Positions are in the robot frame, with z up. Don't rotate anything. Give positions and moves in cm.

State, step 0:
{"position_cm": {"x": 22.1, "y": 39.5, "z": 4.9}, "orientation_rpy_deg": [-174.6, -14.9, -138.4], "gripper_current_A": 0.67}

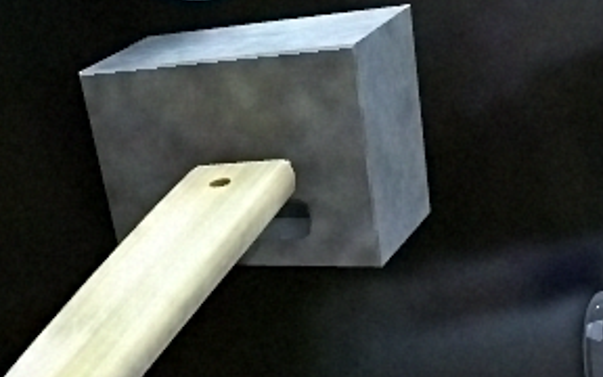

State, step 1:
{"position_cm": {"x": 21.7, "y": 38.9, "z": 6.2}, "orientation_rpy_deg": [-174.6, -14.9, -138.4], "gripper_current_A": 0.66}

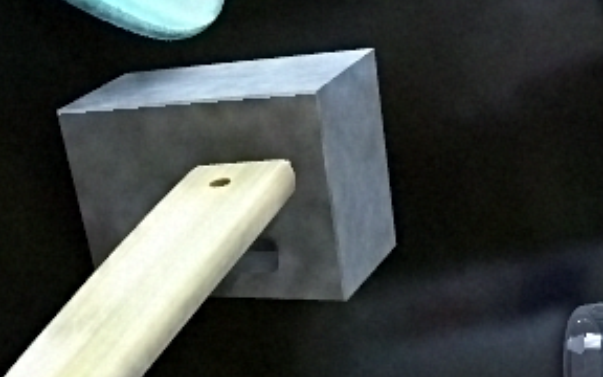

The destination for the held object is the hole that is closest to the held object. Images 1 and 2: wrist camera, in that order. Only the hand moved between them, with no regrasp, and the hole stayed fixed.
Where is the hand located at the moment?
{"x": 21.7, "y": 38.9, "z": 6.2}
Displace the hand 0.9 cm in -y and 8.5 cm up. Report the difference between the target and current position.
{"x": 0.0, "y": -0.9, "z": 8.5}
